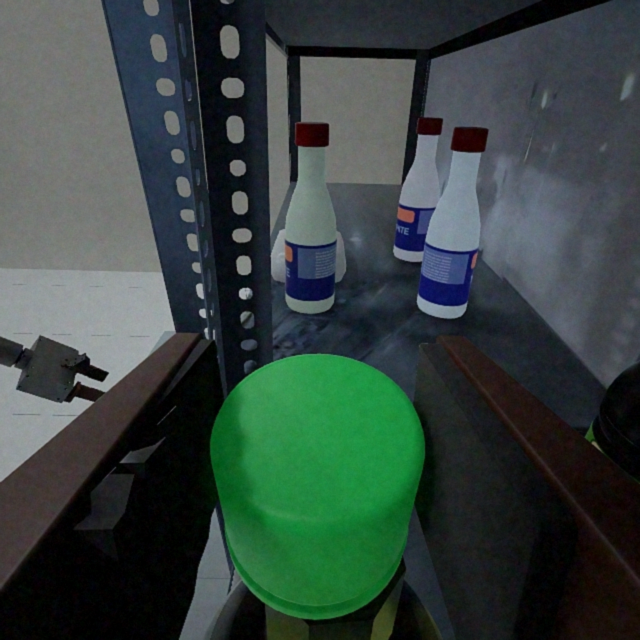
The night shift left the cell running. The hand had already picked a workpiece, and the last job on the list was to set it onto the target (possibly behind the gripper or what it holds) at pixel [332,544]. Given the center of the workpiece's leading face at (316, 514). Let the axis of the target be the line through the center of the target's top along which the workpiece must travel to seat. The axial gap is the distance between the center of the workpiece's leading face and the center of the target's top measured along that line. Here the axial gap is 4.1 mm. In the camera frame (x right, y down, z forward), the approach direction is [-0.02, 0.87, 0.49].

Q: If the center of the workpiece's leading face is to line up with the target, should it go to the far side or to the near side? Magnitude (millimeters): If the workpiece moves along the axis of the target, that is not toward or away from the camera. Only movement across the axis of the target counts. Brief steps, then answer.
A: Leading end at (316, 514), target at (332, 544)
Gap along the axis ≈ 4.1 mm
Pushed straight on, it lands at (316, 529)
Its miss has a component of 13.9 px to the far side
Scale that way ≈ 5.5 px/mm
Offset = 13.9 / 5.5 = 2.5 mm
Answer: 2.5 mm to the near side
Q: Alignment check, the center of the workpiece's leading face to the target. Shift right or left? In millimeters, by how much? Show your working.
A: Leading end at (316, 514), target at (332, 544)
Gap along the axis ≈ 4.1 mm
Pushed straight on, it lands at (316, 529)
Its miss has a component of 16.7 px left
Scale that way ≈ 5.77 px/mm
Offset = 16.7 / 5.77 = 2.9 mm
Answer: 2.9 mm right
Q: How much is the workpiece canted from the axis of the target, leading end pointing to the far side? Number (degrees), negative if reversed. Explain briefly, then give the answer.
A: If it were straight, the workpiece would be seen about 35° from end-on
It's seen about 26° from end-on
Its top leans 35 - 26 = 9° to the near side, so its leading end points to the far side
Answer: 9
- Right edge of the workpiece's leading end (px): (405, 519)
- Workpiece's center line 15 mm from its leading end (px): (317, 464)
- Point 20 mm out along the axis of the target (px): (337, 461)
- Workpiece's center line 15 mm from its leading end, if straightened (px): (318, 451)
